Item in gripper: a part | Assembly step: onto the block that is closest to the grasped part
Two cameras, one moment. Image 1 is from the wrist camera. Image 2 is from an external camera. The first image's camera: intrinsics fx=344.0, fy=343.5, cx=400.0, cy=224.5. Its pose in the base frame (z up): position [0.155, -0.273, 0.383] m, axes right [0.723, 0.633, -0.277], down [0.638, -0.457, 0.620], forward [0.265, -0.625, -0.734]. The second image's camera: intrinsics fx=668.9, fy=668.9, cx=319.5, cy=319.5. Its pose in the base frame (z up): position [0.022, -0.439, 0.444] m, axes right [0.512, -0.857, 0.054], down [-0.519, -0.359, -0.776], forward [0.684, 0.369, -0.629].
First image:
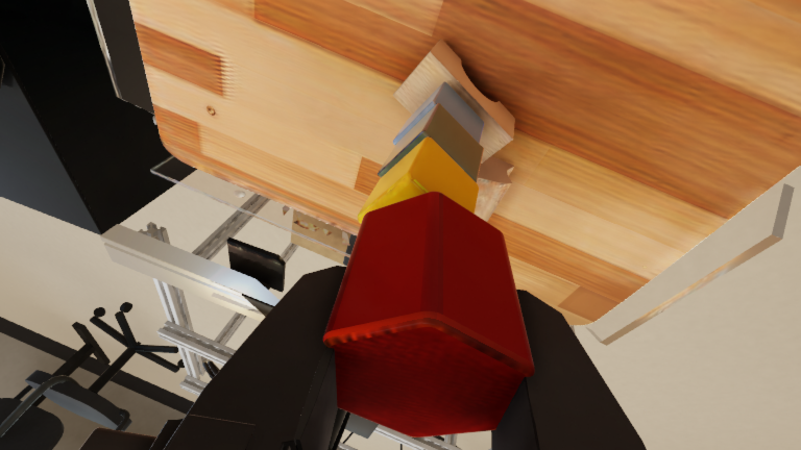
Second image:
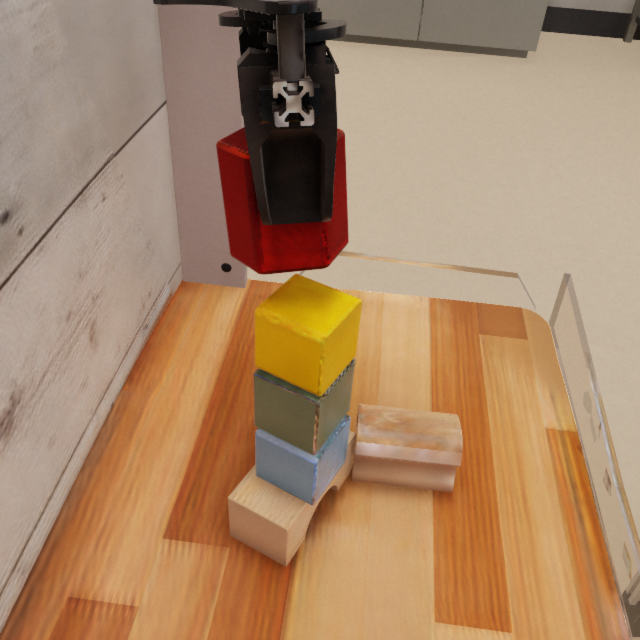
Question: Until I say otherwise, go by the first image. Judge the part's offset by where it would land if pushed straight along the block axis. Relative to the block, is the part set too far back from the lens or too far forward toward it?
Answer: Too far forward toward the lens, 8.1 mm.
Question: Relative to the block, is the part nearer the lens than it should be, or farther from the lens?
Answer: Nearer
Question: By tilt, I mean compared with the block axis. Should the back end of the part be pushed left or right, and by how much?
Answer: Left, 9°
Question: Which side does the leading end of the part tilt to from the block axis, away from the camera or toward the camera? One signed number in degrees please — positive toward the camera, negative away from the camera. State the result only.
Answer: -7
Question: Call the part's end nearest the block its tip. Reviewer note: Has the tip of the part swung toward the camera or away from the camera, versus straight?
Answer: The tip has swung 7° away from the camera.
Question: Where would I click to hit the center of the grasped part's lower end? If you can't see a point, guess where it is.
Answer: [427, 252]
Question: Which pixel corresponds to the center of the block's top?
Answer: [410, 226]
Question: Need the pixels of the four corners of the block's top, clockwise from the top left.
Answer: [355, 220], [408, 175], [470, 233], [411, 268]
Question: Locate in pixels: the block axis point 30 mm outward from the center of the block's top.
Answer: [382, 294]
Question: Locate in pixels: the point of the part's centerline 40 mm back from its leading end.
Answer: [420, 386]
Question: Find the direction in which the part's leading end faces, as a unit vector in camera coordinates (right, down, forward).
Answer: [0.10, -0.58, 0.81]
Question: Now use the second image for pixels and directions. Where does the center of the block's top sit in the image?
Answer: [309, 302]
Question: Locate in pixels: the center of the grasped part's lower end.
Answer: [289, 250]
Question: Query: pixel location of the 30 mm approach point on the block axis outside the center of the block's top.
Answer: [313, 231]
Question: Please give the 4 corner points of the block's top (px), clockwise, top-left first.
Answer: [253, 307], [295, 270], [363, 297], [324, 338]
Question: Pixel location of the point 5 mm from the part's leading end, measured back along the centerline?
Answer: [288, 237]
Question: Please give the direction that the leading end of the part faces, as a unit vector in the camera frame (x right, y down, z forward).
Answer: [0.05, 0.87, 0.49]
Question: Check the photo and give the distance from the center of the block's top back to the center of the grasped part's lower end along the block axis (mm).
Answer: 16.5 mm
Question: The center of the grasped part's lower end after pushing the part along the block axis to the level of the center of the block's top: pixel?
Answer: [288, 288]
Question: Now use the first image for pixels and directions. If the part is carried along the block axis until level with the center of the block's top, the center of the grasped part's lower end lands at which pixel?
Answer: [439, 217]
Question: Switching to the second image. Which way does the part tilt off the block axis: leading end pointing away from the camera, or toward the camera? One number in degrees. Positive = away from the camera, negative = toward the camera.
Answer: -9
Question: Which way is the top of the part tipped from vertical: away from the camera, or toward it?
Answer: away
